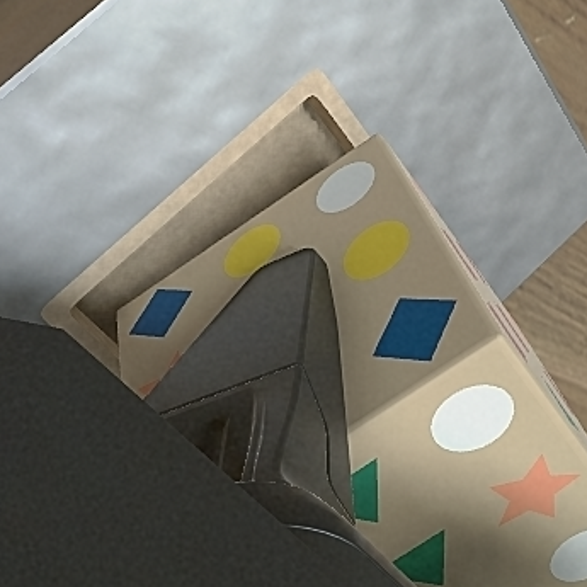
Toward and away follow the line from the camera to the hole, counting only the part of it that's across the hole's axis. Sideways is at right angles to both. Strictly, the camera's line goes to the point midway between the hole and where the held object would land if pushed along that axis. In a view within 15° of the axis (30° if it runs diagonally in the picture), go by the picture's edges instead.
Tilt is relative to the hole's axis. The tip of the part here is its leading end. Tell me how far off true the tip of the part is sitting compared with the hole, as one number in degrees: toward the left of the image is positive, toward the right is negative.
-15°
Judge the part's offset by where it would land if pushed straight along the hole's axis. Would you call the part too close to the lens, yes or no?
No
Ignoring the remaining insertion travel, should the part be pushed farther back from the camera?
No.
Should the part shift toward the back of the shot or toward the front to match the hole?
Toward the front
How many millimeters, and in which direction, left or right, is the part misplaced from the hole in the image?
3.9 mm, right
